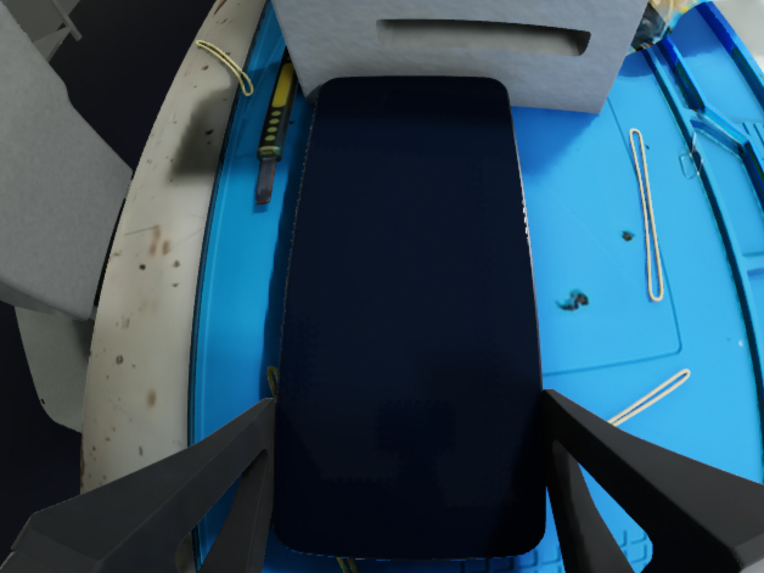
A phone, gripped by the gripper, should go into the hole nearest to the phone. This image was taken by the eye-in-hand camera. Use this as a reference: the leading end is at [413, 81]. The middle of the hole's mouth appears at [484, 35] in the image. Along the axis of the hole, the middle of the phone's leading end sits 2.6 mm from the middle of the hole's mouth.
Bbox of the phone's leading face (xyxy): [330, 74, 494, 90]
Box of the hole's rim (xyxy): [376, 18, 589, 55]
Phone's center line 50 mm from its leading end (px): [411, 185]
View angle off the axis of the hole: 38°
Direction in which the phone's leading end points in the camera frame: [0.00, -0.91, 0.42]
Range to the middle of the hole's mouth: 15.8 cm
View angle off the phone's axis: 43°
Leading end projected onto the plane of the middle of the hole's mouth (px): [413, 77]
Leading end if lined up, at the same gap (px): [485, 39]
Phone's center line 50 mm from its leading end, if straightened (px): [403, 186]

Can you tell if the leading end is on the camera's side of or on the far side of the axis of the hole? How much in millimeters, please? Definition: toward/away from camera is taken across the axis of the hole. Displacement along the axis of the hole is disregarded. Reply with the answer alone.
Far side, 23 mm

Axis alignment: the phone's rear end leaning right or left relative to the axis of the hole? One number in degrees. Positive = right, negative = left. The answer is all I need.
3

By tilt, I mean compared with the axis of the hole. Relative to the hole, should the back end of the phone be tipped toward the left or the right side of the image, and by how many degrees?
Toward the left side, 3 degrees

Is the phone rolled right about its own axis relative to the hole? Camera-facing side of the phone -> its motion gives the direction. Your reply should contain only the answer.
Yes

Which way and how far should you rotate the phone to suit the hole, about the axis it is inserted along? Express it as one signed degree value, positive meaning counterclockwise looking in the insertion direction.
+2°
